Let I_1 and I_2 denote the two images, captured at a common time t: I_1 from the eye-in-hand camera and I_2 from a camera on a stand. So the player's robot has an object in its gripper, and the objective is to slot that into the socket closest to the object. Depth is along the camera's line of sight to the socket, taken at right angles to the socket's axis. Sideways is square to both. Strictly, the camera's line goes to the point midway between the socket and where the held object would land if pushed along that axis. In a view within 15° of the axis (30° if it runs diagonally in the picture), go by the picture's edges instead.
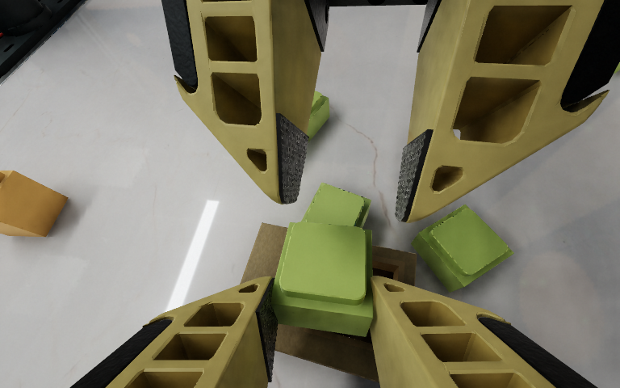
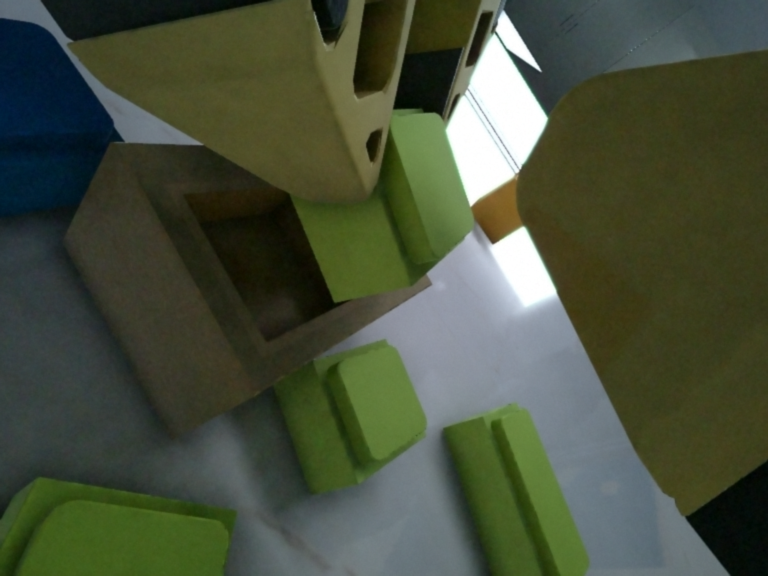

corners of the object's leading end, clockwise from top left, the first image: x=293, y=248, x=366, y=256, x=366, y=337, x=276, y=323
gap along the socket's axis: 11.1 mm
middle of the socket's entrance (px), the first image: x=356, y=295
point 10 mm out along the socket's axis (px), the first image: x=357, y=291
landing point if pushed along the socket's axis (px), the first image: x=326, y=291
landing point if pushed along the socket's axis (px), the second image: x=318, y=237
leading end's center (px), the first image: x=325, y=287
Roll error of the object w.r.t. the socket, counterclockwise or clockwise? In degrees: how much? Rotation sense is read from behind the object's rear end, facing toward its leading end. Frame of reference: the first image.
counterclockwise, 7 degrees
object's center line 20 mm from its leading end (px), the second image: x=422, y=186
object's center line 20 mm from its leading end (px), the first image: x=325, y=261
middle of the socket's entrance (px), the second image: x=284, y=251
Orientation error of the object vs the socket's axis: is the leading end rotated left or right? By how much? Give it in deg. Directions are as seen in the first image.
left, 4 degrees
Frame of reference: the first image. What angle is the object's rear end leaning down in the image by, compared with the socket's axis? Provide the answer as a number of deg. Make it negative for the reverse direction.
-16
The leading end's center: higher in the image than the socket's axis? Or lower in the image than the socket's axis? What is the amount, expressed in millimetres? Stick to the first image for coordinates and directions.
higher, 1.8 mm
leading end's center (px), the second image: x=347, y=213
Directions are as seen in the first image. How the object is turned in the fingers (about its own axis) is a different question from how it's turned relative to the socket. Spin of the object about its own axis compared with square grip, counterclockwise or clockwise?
clockwise
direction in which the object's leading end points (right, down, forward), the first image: [0.04, 0.70, 0.72]
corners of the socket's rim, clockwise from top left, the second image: x=182, y=194, x=298, y=184, x=362, y=294, x=266, y=342
